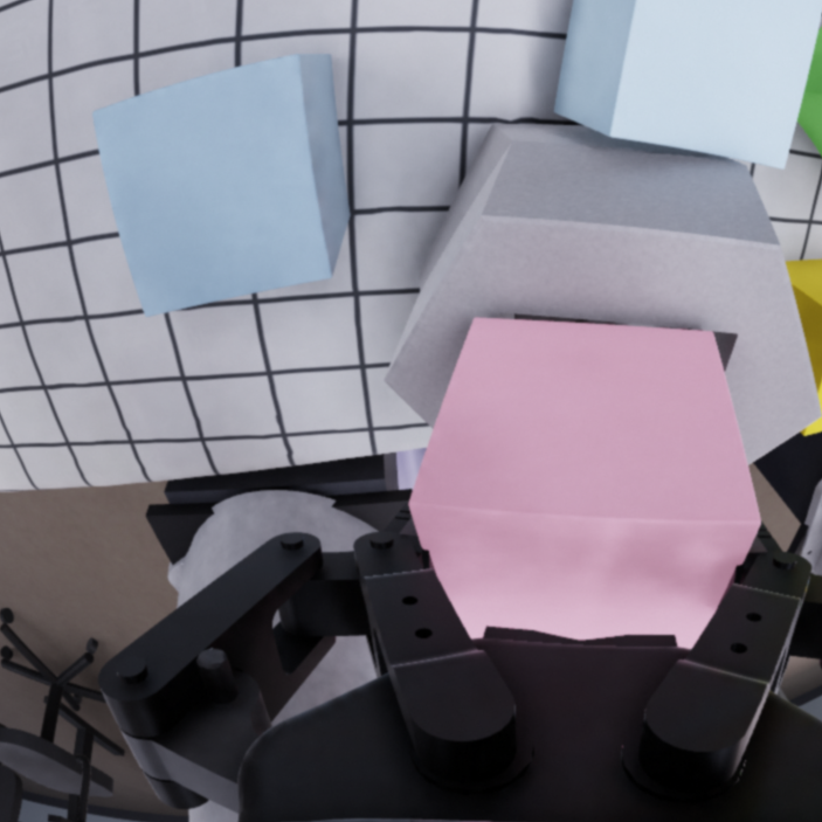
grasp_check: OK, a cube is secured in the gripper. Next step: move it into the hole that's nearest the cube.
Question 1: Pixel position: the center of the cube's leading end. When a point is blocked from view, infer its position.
(588, 414)
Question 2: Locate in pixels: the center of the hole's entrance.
(608, 402)
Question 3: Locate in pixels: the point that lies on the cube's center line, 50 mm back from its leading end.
(582, 541)
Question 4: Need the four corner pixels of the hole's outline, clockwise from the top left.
(498, 312), (738, 333), (688, 467), (507, 453)
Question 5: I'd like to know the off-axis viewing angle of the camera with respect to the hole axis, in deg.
50°
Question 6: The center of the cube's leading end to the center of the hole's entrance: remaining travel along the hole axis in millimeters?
10.0 mm
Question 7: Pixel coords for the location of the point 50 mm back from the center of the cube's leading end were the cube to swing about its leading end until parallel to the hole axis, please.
(579, 556)
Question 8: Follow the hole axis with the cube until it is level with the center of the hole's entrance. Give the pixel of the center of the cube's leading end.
(589, 391)
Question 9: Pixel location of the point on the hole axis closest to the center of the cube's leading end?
(607, 425)
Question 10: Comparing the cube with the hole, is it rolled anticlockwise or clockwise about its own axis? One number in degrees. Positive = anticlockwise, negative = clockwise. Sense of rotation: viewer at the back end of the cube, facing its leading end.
2
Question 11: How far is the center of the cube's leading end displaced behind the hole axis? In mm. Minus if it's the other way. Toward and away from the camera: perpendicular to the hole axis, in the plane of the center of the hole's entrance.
-5.2
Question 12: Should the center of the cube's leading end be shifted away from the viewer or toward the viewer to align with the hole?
away
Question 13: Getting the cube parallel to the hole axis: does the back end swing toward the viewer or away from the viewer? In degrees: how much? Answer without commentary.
away, 9°
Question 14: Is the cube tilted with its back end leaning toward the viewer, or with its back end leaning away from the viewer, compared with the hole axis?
toward
